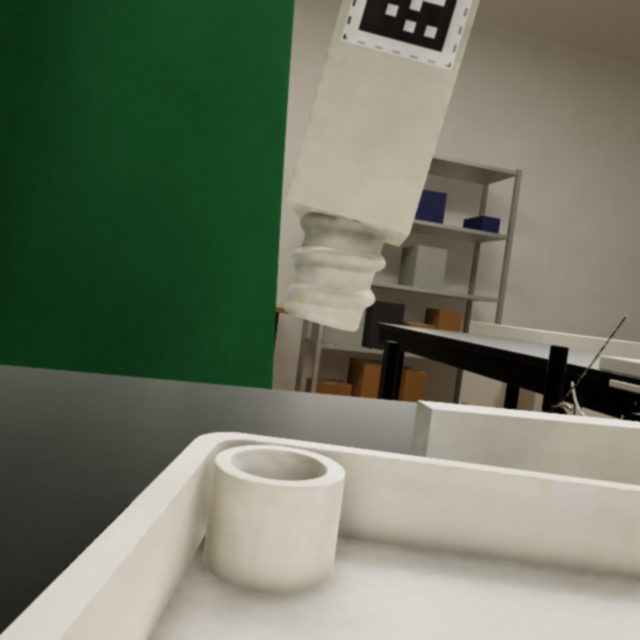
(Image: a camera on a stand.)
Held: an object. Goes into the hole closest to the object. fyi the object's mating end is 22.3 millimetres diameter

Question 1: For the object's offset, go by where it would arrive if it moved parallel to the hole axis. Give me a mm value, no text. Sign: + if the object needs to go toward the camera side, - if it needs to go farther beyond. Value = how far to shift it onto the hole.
7
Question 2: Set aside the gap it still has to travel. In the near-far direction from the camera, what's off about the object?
It's too far from the camera.
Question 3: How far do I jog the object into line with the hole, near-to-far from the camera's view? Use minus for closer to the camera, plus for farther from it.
-7 mm
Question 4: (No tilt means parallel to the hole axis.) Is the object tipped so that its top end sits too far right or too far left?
right
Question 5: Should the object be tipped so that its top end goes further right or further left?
left
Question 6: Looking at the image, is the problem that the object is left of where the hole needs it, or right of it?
It's right of it.
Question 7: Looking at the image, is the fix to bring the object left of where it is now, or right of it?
The fix is to bring it left.
